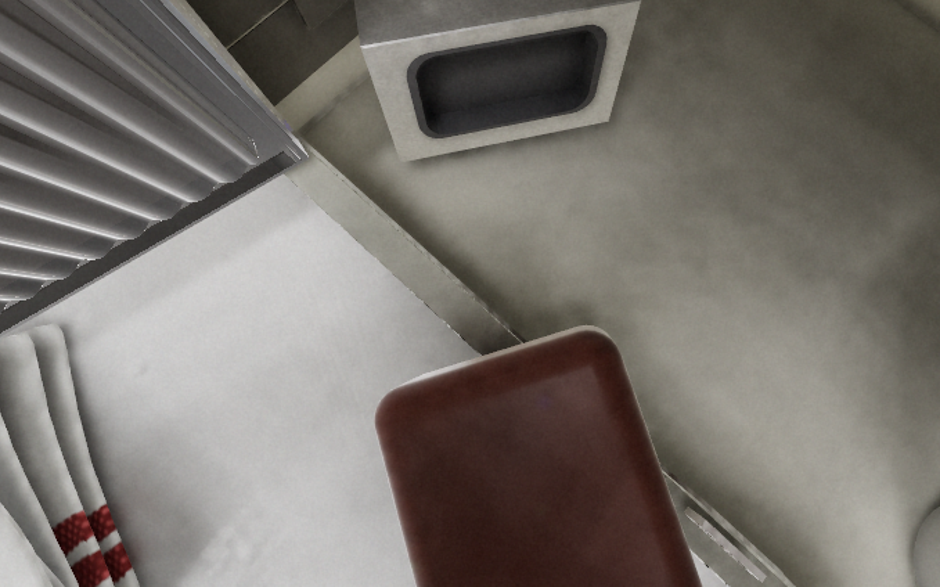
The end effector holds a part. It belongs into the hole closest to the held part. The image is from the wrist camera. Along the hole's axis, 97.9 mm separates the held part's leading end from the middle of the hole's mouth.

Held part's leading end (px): [492, 354]
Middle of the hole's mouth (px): [509, 86]
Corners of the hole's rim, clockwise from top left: [411, 60], [602, 26], [586, 107], [429, 137]
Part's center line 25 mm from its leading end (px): [520, 446]
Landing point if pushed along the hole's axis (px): [434, 103]

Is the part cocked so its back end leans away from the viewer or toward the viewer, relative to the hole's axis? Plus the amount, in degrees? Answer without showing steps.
18.3° away

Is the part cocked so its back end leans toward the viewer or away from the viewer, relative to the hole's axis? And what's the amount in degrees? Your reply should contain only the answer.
18.3° away

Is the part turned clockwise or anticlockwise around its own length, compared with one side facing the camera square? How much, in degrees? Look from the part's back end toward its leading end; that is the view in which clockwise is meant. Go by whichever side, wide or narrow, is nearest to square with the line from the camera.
13.2° anticlockwise

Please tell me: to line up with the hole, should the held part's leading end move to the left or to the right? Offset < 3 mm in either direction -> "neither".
Right

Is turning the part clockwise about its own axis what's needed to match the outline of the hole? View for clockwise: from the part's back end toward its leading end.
Yes

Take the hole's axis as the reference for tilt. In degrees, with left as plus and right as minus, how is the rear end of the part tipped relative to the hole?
-1.8°
